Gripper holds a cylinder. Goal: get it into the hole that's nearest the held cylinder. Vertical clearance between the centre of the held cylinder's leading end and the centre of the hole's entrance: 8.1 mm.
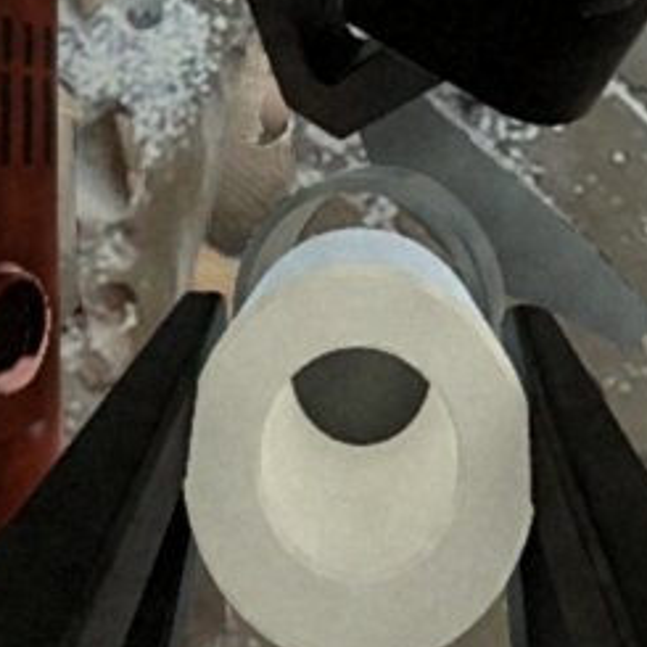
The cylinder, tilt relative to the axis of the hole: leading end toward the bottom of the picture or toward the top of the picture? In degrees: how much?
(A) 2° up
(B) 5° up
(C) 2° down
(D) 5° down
C

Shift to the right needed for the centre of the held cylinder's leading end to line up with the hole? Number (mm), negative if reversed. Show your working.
Leading end at (360, 362), hole at (354, 316)
Gap along the axis ≈ 8.1 mm
Pushed straight in, it lands at (375, 345)
Its miss has a component of 20.5 px to the right
Scale that way ≈ 6.6 px/mm
Offset = 20.5 / 6.6 = 3.1 mm
So: -3.1

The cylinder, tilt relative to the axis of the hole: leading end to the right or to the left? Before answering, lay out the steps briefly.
Leading end at (360, 362)
30 mm back along its center line: (358, 449)
If it were straight, that would be at (282, 454)
The difference has a component of 73.5 px to the right
At about 9.61 px/mm, that's 73.5 / 9.61 = 7.6 mm
Its back end leans asin(7.6 / 30) = 15° that way, so its leading end points to the left
So: Left

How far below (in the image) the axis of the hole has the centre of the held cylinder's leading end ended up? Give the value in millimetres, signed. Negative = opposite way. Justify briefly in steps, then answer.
Leading end at (360, 362), hole at (354, 316)
Gap along the axis ≈ 8.1 mm
Pushed straight in, it lands at (375, 345)
Its miss has a component of 27.2 px toward the bottom of the picture
Scale that way ≈ 7.46 px/mm
Offset = 27.2 / 7.46 = 3.6 mm
So: 3.6
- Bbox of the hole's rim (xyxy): [245, 191, 472, 449]
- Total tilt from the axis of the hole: 15°
